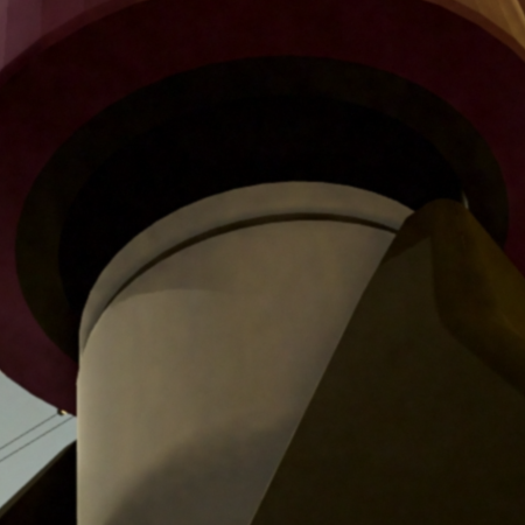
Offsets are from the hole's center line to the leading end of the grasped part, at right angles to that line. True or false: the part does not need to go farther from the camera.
True
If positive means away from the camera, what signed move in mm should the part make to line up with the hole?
-5 mm
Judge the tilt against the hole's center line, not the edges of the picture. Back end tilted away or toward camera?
toward
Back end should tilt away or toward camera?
away
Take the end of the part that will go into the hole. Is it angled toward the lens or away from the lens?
Away from the lens
